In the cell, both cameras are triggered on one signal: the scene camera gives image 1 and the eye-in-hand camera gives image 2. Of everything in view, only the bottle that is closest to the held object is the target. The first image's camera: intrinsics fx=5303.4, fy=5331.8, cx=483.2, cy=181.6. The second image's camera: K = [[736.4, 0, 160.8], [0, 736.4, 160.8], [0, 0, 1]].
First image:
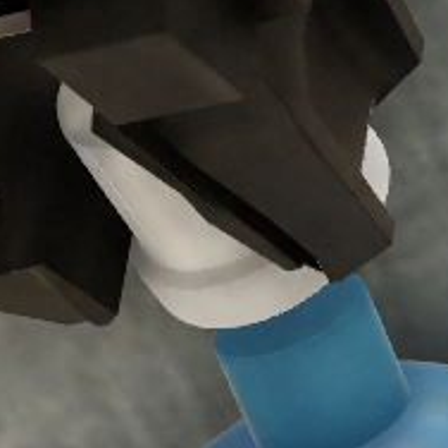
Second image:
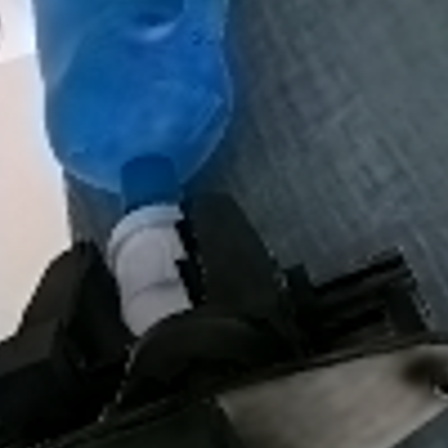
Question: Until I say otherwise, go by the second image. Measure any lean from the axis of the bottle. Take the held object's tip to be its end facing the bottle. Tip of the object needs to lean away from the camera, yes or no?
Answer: No
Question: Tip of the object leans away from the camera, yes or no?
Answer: Yes
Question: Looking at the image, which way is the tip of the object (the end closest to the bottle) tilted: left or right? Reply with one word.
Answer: right
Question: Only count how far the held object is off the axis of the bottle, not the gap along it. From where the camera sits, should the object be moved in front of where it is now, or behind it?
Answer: in front
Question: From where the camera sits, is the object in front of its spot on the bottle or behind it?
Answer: behind
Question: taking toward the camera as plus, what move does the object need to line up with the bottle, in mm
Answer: +2.6 mm
